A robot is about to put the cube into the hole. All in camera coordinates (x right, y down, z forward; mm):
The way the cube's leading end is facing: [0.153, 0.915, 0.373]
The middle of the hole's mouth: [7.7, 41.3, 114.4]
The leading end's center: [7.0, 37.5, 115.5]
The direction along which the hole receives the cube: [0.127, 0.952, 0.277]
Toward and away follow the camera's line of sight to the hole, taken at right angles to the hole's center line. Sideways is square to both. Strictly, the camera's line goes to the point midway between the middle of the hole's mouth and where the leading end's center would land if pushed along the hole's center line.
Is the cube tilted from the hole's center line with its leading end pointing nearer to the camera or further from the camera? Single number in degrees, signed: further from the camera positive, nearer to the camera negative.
+6

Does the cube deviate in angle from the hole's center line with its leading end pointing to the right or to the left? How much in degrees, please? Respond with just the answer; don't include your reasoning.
2 deg right

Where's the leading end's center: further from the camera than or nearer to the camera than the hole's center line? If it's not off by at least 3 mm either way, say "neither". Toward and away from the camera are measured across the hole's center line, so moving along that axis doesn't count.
neither
